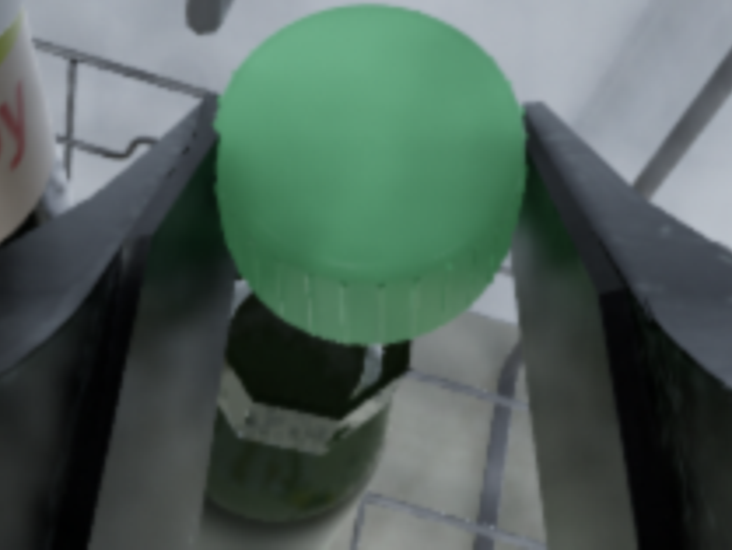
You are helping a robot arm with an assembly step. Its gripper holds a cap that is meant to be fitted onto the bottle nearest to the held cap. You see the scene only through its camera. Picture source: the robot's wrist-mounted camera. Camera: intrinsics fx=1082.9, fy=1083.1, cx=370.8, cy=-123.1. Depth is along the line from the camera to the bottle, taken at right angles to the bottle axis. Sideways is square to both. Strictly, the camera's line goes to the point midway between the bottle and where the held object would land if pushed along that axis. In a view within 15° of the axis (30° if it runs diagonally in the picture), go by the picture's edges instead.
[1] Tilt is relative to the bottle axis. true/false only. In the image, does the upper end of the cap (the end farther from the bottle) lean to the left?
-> true

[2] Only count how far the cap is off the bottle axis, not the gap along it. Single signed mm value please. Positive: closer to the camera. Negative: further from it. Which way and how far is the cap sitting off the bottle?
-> -2

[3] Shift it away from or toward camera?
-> Toward

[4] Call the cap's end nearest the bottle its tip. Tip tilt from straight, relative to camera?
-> 4° away from the camera.

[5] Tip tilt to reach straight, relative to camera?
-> 4° toward the camera.

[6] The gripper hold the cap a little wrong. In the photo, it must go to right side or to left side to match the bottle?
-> Left side
